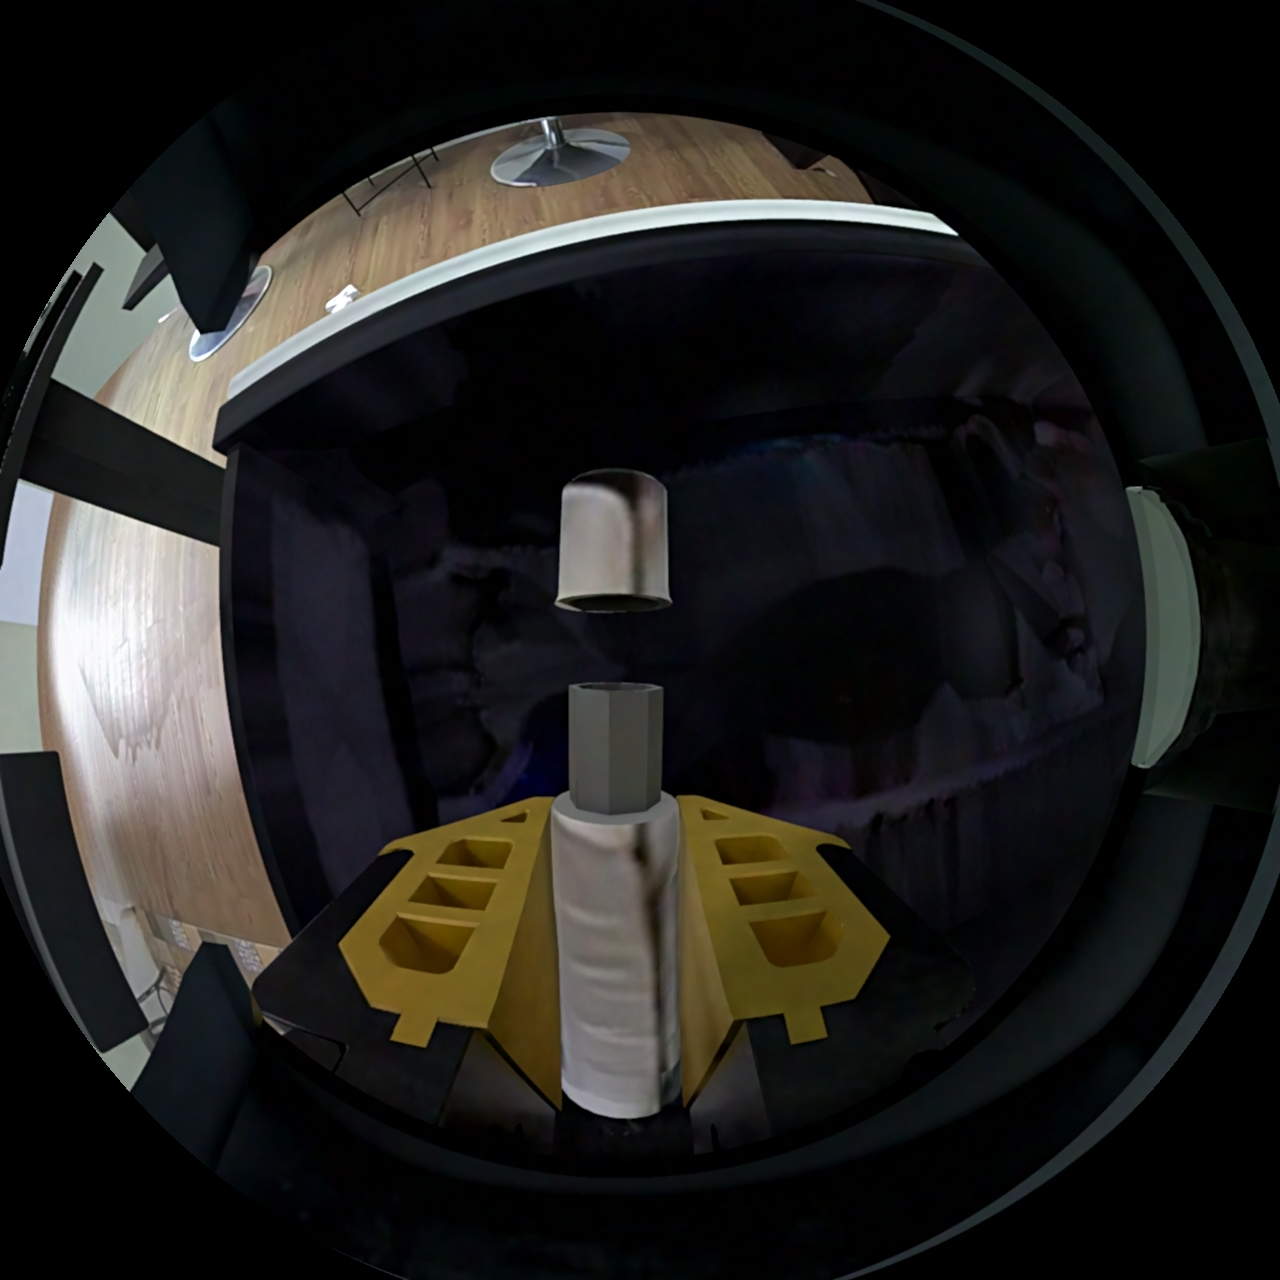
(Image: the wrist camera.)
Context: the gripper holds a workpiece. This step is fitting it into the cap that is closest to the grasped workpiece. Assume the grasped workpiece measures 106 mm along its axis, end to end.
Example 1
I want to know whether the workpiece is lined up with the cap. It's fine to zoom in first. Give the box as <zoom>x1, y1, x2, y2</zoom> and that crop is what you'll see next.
<zoom>320, 490, 890, 1060</zoom>
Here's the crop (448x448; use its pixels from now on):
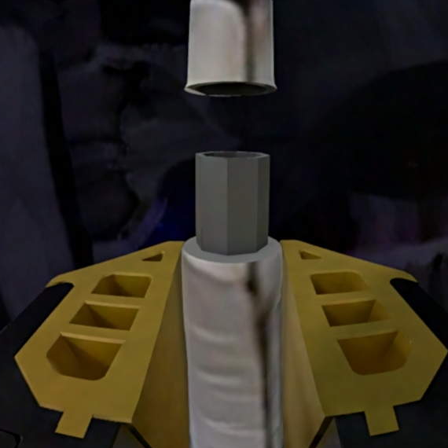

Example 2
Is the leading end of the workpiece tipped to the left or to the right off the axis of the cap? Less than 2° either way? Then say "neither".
neither

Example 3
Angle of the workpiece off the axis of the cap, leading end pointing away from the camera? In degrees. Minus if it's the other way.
-4

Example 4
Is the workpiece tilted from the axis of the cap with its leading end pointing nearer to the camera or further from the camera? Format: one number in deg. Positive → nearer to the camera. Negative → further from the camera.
4

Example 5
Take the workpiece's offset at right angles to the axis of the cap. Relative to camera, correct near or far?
Far

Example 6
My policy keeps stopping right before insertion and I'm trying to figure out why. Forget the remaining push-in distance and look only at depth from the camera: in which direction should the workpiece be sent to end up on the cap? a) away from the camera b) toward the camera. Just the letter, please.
a

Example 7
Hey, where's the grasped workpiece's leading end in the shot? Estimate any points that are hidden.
(232,154)

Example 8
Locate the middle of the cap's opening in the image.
(230,89)

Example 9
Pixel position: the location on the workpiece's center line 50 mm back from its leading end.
(233,340)

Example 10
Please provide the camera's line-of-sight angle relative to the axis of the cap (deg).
81°

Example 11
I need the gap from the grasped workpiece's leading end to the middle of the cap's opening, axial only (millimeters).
16.3 mm

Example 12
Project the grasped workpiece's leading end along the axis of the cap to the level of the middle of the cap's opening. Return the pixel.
(232,84)

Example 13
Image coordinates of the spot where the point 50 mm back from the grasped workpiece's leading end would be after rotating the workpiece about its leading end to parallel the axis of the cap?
(234,347)
